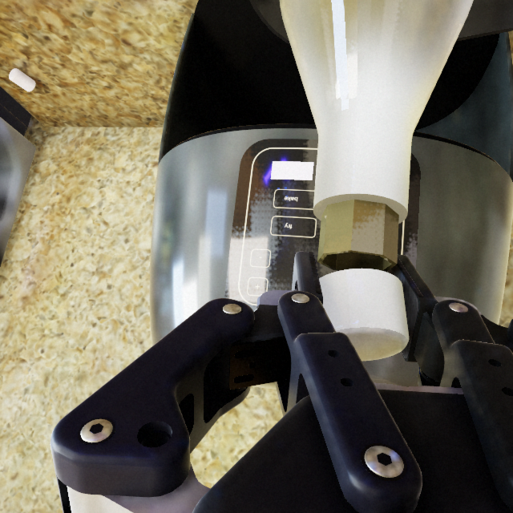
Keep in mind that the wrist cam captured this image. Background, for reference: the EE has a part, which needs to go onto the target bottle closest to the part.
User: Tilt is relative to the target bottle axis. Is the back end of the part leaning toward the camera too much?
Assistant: Yes
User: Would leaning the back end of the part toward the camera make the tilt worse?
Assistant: Yes
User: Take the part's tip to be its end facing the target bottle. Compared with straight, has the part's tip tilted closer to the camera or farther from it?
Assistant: Farther from the camera.
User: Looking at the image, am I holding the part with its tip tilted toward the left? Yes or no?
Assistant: Yes
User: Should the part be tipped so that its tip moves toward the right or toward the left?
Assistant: Its tip should move toward the right.
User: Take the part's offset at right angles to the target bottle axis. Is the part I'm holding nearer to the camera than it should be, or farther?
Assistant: It's farther than it should be.
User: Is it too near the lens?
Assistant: No
